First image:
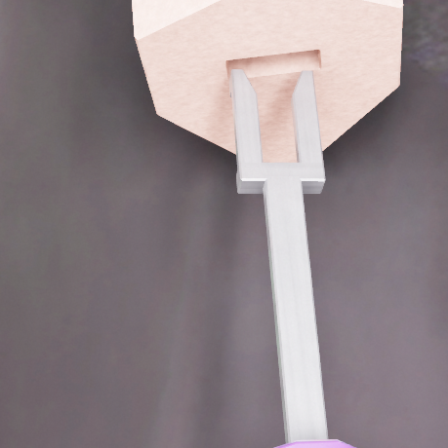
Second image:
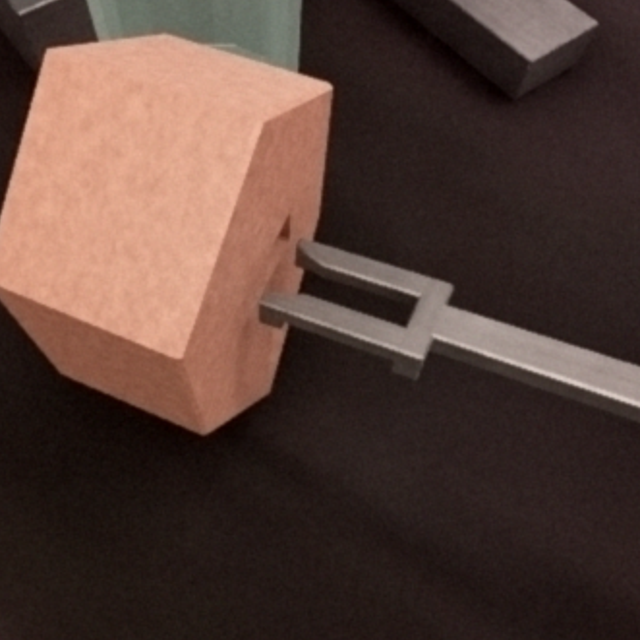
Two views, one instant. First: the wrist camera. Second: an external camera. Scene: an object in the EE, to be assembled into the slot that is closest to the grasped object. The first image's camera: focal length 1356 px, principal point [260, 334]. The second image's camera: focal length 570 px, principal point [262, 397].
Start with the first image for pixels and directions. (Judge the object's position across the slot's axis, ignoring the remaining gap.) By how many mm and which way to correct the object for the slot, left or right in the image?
1 mm right
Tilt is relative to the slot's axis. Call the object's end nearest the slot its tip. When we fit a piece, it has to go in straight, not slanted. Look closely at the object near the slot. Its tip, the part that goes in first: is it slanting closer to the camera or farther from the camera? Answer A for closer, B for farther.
B
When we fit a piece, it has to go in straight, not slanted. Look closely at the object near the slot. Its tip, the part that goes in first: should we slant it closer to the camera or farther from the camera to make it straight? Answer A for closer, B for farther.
A
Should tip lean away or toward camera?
toward
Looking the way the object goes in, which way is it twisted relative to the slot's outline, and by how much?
Clockwise, 12°
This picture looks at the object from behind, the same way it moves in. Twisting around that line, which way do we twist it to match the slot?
Counterclockwise.
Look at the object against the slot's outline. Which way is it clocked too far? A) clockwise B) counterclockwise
A
